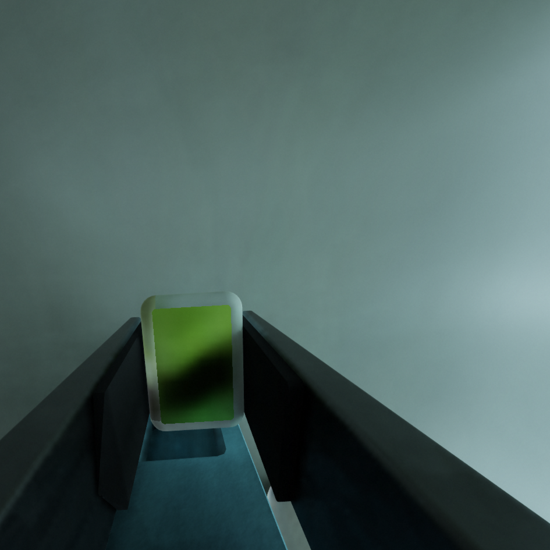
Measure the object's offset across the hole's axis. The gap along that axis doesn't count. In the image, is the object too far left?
No

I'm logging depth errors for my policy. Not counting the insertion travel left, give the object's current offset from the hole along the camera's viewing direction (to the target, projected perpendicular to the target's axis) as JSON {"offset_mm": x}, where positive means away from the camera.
{"offset_mm": -5.2}

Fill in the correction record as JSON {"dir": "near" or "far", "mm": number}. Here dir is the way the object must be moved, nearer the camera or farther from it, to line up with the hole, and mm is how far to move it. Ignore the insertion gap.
{"dir": "far", "mm": 5.2}
